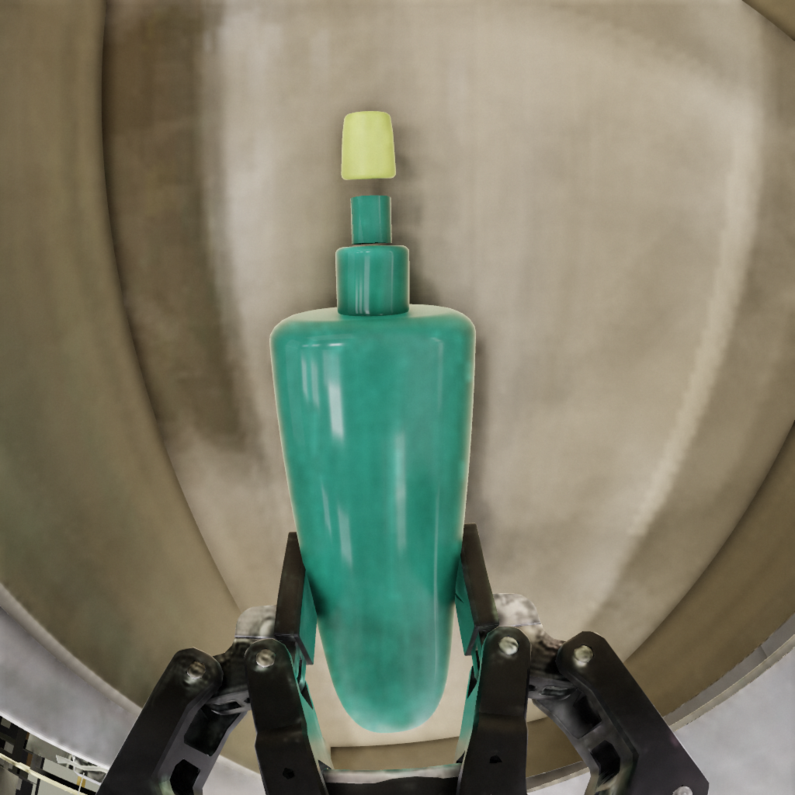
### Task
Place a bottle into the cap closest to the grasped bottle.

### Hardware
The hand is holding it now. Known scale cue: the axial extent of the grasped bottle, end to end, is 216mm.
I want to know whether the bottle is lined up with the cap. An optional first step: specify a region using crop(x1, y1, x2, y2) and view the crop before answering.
crop(260, 170, 430, 340)
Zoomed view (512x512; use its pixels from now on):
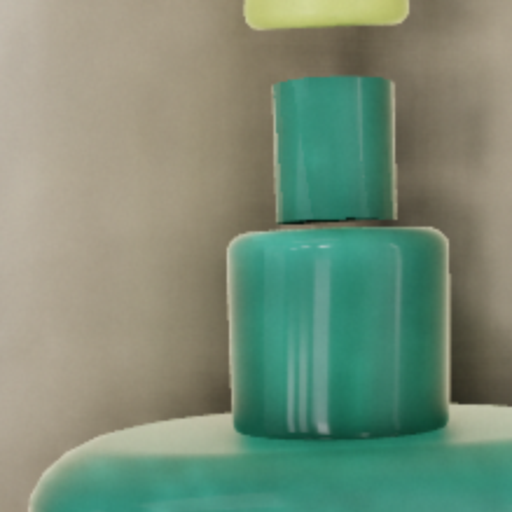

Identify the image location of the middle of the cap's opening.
(327, 25)

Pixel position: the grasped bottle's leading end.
(332, 84)

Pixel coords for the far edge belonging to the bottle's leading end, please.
(332, 91)

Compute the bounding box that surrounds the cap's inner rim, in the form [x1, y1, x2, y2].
[260, 24, 393, 28]

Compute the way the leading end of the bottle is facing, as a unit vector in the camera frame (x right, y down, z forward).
[-0.02, -0.94, -0.35]

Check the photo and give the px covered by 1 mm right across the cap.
13.9

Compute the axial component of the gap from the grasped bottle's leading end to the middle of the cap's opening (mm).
4.3

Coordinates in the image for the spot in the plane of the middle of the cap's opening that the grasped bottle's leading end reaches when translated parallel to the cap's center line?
(331, 25)

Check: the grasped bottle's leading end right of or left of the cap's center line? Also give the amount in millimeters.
0.3 mm right

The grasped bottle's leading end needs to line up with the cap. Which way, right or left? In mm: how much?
0.3 mm left

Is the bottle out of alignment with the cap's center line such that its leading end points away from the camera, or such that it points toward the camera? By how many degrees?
11 degrees away

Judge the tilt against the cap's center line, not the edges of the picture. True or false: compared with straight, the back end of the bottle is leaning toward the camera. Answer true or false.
true
